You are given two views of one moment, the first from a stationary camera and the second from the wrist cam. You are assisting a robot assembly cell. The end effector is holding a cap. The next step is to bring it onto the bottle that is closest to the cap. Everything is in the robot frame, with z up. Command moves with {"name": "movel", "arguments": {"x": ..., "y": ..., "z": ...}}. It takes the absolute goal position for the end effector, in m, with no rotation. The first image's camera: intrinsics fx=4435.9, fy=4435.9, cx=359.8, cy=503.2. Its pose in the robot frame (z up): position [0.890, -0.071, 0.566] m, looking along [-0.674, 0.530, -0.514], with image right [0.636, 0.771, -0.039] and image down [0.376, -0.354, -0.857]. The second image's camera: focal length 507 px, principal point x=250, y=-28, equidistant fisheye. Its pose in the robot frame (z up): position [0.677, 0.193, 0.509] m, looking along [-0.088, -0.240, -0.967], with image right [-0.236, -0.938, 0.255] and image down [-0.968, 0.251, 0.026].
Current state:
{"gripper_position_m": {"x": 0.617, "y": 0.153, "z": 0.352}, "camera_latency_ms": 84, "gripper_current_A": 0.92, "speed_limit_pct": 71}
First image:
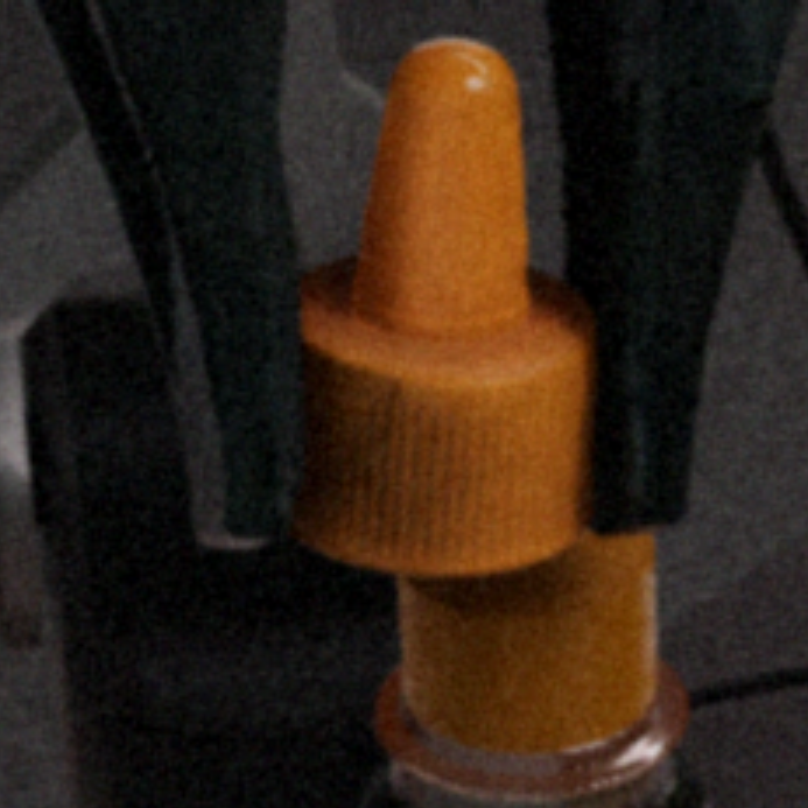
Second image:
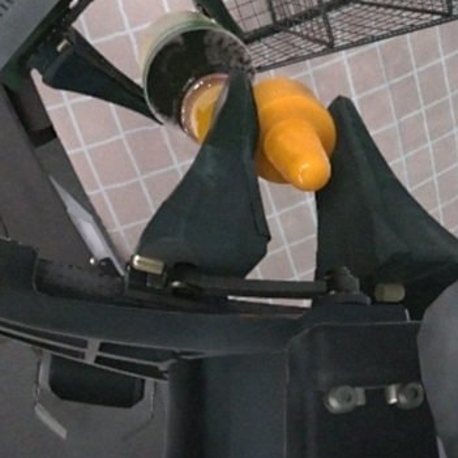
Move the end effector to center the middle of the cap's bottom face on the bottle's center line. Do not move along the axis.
{"name": "movel", "arguments": {"x": 0.615, "y": 0.167, "z": 0.352}}

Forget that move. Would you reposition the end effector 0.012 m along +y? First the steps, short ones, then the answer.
Now at {"x": 0.617, "y": 0.153, "z": 0.352}
Move by {"x": 0.000, "y": 0.012, "z": 0.000}
x: 0.617 + 0.000 = 0.617
y: 0.153 + 0.012 = 0.165
z: 0.352 + 0.000 = 0.352
Answer: {"name": "movel", "arguments": {"x": 0.617, "y": 0.165, "z": 0.352}}

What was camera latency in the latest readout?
84 ms
